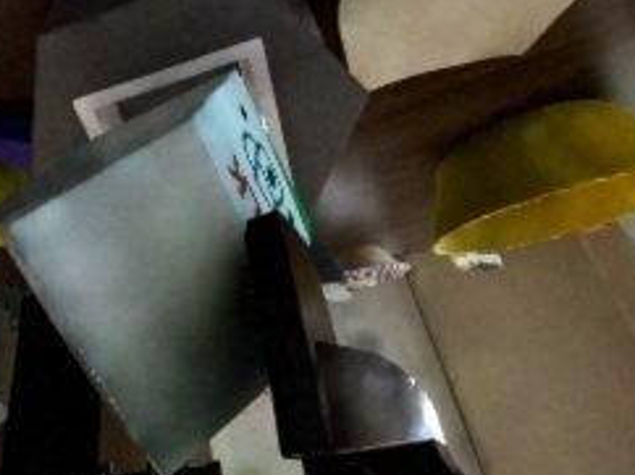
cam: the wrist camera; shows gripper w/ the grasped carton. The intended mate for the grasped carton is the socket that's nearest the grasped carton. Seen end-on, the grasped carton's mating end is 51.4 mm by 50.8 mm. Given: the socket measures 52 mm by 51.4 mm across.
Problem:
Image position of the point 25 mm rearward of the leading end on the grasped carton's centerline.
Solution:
(177, 215)

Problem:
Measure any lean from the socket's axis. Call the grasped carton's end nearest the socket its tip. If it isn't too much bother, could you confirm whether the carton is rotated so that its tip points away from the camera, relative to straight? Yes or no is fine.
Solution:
Yes

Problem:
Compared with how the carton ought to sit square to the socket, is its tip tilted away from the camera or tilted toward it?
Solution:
Away from the camera

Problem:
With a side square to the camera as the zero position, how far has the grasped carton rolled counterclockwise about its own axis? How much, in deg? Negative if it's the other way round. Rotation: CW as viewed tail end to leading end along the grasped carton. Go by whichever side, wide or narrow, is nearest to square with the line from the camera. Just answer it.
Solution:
-35

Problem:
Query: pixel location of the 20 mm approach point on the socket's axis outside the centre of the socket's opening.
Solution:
(199, 186)

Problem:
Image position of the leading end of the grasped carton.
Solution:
(199, 178)

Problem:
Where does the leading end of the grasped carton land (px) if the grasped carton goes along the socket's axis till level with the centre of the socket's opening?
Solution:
(192, 147)

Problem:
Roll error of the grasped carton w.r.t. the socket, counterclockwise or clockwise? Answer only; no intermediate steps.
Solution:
Counterclockwise

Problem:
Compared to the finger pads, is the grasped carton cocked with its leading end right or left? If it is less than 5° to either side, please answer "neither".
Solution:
neither

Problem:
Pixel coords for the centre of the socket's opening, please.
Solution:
(192, 150)

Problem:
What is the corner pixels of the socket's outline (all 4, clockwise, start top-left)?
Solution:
(90, 109), (248, 56), (279, 185), (146, 225)

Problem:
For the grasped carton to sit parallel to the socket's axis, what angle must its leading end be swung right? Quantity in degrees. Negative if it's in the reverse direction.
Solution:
-17
